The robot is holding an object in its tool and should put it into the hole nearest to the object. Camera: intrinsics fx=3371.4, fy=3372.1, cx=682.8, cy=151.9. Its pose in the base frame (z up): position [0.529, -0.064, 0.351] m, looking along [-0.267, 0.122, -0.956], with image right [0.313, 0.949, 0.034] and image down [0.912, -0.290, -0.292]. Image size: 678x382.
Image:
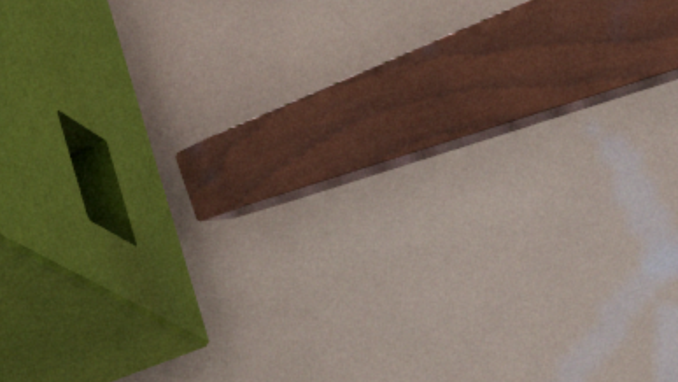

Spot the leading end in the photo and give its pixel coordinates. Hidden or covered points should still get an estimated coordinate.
(202, 187)
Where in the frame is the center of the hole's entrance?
(97, 179)
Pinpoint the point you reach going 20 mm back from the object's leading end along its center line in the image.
(399, 114)
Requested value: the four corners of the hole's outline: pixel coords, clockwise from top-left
(56, 108), (106, 140), (137, 247), (88, 219)
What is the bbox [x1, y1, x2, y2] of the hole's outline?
[56, 108, 137, 247]
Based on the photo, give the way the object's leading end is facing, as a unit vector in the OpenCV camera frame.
[-0.92, 0.33, 0.20]
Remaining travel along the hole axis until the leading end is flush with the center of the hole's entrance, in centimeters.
1.01 cm
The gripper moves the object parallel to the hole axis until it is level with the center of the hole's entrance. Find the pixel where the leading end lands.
(102, 225)
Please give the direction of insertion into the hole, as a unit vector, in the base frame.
[0.00, -0.97, -0.23]
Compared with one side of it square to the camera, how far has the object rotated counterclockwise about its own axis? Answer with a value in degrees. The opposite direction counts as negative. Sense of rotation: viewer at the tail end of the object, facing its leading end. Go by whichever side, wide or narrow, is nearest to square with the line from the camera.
-6
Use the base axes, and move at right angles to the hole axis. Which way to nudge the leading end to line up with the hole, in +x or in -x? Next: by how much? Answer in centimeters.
-x, 0.53 cm
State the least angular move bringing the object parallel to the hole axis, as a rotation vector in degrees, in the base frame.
[-6, -1, 2]
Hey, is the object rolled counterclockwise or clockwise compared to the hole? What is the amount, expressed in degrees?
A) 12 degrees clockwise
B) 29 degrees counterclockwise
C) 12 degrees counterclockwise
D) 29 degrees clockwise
C
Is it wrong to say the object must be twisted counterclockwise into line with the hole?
Yes
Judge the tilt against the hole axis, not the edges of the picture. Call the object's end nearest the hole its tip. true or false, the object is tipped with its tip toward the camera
false
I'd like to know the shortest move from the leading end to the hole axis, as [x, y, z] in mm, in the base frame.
[-5.3, 0.6, -2.7]
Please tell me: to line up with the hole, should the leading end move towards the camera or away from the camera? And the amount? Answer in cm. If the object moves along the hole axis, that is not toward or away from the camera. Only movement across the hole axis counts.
away, 0.43 cm
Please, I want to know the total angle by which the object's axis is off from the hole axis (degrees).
6 degrees
